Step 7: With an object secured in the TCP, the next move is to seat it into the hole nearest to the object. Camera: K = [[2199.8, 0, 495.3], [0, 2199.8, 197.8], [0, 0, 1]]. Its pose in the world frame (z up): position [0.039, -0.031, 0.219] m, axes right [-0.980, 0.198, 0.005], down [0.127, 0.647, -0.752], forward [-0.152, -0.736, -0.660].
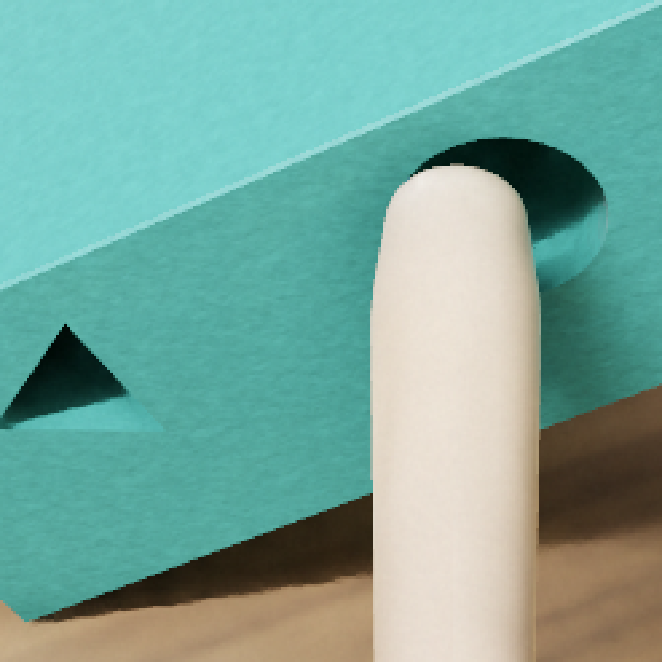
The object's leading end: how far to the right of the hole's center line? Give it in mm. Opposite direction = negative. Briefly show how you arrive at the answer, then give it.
Leading end at [456, 194], hole at [501, 220]
Gap along the axis ≈ 1.9 mm
Pushed straight in, it lands at [456, 181]
Its miss has a component of 43.9 px to the left
Scale that way ≈ 9.68 px/mm
Offset = 43.9 / 9.68 = 4.5 mm
Answer: -4.5

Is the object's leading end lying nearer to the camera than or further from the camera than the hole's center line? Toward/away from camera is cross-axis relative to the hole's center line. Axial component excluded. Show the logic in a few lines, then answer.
Leading end at [456, 194], hole at [501, 220]
Gap along the axis ≈ 1.9 mm
Pushed straight in, it lands at [456, 181]
Its miss has a component of 40.0 px nearer to the camera
Scale that way ≈ 7.27 px/mm
Offset = 40.0 / 7.27 = 5.5 mm
Answer: nearer

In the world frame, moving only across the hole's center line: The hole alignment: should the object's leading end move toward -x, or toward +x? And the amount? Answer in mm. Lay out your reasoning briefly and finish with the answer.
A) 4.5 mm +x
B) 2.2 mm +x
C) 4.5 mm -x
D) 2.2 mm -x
Move to the right ≈ 4.5 mm, along [-0.98, 0.18, 0.01]
Move further from the camera ≈ 5.5 mm, along [-0.01, 0.00, -1.00]
x: 4.5 × -0.98 + 5.5 × -0.01 = -4.5 mm
Answer: C

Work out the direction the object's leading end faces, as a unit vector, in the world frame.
[-0.19, -0.96, 0.21]

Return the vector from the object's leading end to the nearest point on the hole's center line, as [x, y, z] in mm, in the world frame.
[-4.5, 0.8, -5.4]

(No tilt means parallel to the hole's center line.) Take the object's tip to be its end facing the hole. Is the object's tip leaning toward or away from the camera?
It's leaning toward the camera.

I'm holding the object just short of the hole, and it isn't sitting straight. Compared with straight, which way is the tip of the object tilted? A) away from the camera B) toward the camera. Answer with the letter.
B

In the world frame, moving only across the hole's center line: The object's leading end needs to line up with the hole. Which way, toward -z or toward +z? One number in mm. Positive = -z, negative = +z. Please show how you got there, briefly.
Move to the right ≈ 4.5 mm, along [-0.98, 0.18, 0.01]
Move further from the camera ≈ 5.5 mm, along [-0.01, 0.00, -1.00]
z: 4.5 × 0.01 + 5.5 × -1.0 = -5.5 mm
Answer: 5.5

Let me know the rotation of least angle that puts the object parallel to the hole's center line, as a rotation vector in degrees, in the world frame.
[12, -2, 1]

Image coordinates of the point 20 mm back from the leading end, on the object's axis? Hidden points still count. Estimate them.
[455, 360]

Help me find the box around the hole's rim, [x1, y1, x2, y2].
[393, 138, 609, 298]

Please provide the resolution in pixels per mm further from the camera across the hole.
7.2

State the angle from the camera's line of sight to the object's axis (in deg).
53

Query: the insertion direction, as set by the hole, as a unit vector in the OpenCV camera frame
[-0.02, -0.66, 0.75]

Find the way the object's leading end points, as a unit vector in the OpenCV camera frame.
[-0.01, -0.80, 0.60]

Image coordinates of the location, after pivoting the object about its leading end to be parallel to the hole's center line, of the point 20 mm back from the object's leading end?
[457, 332]
